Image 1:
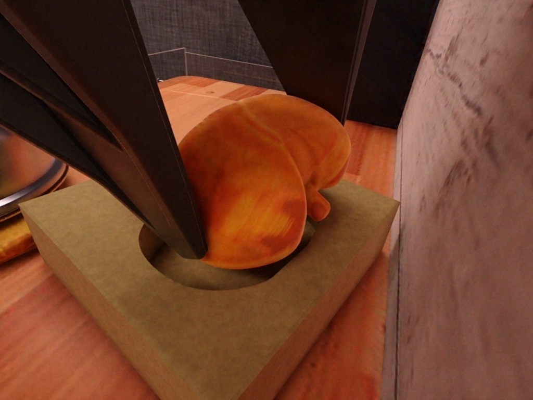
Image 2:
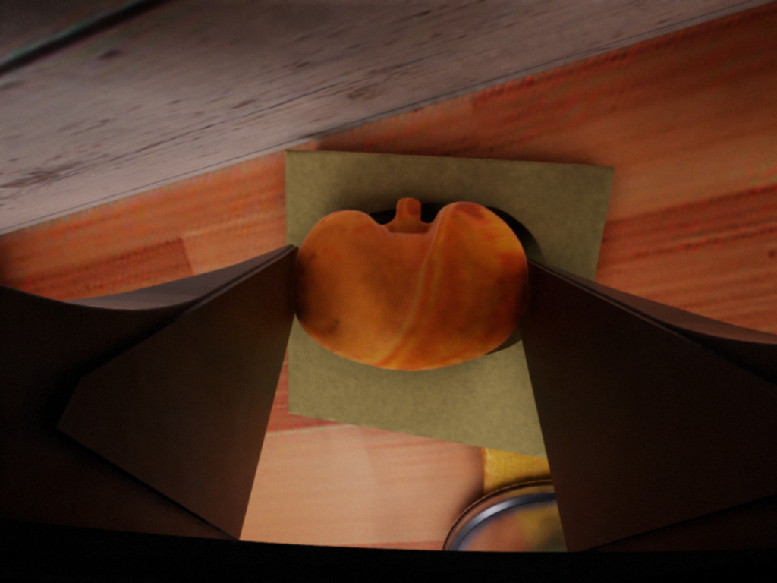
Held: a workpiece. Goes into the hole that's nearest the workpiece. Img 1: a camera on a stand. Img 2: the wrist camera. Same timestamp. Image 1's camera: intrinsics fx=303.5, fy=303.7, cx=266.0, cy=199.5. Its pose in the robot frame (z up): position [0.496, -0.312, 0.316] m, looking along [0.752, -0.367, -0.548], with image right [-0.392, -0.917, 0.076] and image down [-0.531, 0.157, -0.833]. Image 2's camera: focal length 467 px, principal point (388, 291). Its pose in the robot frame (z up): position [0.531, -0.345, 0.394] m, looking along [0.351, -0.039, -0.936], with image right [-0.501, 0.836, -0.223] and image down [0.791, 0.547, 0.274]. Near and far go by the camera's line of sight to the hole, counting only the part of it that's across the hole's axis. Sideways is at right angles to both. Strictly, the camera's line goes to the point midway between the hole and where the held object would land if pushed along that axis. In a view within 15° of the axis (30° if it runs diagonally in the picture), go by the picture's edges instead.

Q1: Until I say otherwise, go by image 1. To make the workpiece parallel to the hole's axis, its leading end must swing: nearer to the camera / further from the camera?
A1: nearer

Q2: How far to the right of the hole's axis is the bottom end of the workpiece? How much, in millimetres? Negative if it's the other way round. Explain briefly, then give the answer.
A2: Leading end at (260, 186), hole at (240, 213)
Gap along the axis ≈ 8.9 mm
Pushed straight in, it lands at (258, 208)
Its miss has a component of 17.5 px to the right
Scale that way ≈ 2.98 px/mm
Offset = 17.5 / 2.98 = 5.9 mm
So: 5.9

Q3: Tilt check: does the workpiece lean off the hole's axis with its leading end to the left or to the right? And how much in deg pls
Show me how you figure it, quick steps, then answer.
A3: Leading end at (260, 186)
20 mm back along its center line: (257, 133)
If it were straight, that would be at (264, 126)
The difference has a component of 6.7 px to the left
At about 3.54 px/mm, that's 6.7 / 3.54 = 1.9 mm
Its rear end leans asin(1.9 / 20) = 5° that way, so its leading end points to the right
So: right, 5°

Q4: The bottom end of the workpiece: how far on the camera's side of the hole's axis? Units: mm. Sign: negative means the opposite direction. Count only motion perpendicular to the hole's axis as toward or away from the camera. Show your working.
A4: Image 1: leading end at (260, 186), hole at (240, 213)
Image 2: leading end at (408, 282), hole at (433, 284)
Let g be the gap along the axis, d the offset away from image 1's camera, and s the offset to the right in image 1
s ≈ 5.9 mm
In image 1 it looks 9.1 mm out along the axis: 0.81 g + 0.59 d - 0.02 s = 9.1
In image 2 it looks 2.7 mm out along the axis: 0.29 g + 0.84 d - 0.46 s = 2.7
Solving: g = 8.9 mm, d = 3.4 mm
So: -3.4
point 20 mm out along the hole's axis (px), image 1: (242, 158)
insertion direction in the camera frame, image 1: [-0.08, 0.83, 0.55]
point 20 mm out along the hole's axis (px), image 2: (423, 304)
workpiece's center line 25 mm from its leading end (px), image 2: (413, 304)
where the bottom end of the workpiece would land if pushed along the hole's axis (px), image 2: (413, 275)

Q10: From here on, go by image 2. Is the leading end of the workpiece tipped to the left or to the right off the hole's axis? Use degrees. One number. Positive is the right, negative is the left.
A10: -10
